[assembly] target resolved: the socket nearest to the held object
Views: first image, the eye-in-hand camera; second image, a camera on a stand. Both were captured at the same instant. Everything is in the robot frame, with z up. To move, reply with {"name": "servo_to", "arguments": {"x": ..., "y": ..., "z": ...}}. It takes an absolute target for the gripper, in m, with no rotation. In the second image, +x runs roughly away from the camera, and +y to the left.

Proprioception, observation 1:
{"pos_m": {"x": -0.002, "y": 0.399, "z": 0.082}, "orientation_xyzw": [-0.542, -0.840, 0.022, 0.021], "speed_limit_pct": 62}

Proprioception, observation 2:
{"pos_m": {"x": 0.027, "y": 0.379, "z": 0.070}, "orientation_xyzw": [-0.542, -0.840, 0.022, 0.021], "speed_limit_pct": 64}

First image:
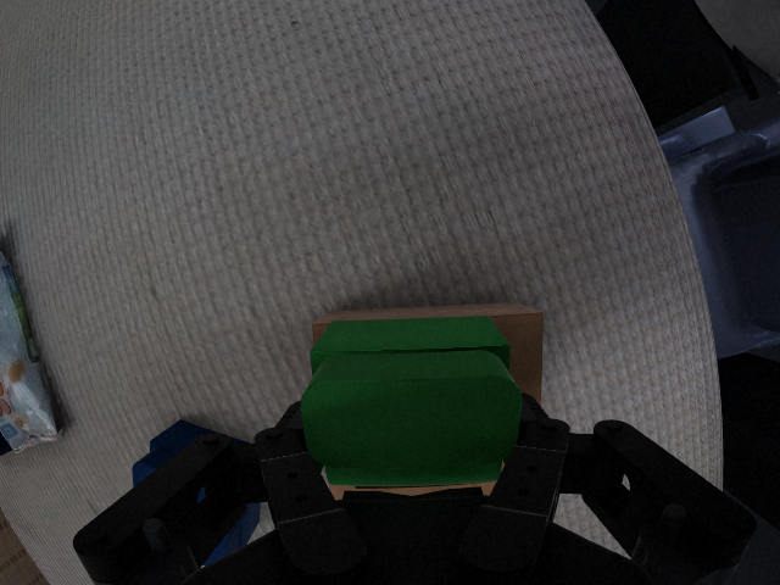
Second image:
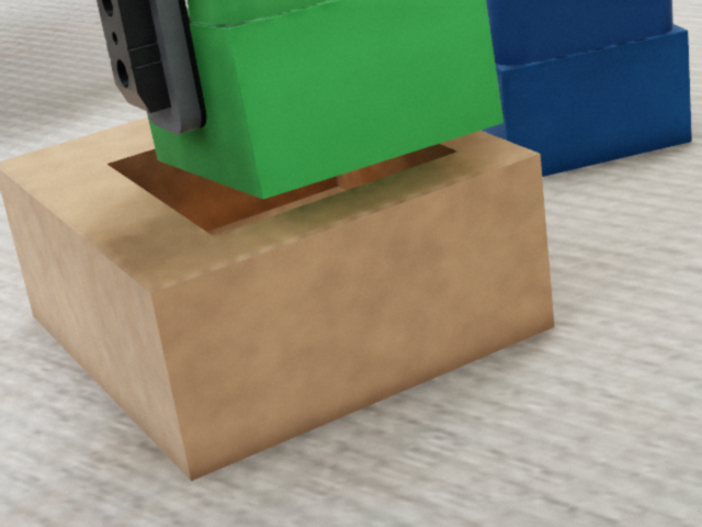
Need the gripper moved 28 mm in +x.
{"name": "servo_to", "arguments": {"x": 0.055, "y": 0.379, "z": 0.070}}
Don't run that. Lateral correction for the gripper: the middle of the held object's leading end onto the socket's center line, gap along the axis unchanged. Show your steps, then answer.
Now at {"x": 0.027, "y": 0.379, "z": 0.070}
Move by {"x": 0.016, "y": 0.012, "z": 0.000}
x: 0.027 + 0.016 = 0.043
y: 0.379 + 0.012 = 0.391
z: 0.070 + 0.000 = 0.070
=> {"name": "servo_to", "arguments": {"x": 0.043, "y": 0.391, "z": 0.070}}
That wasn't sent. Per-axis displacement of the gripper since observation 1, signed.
{"x": 0.029, "y": -0.020, "z": -0.012}
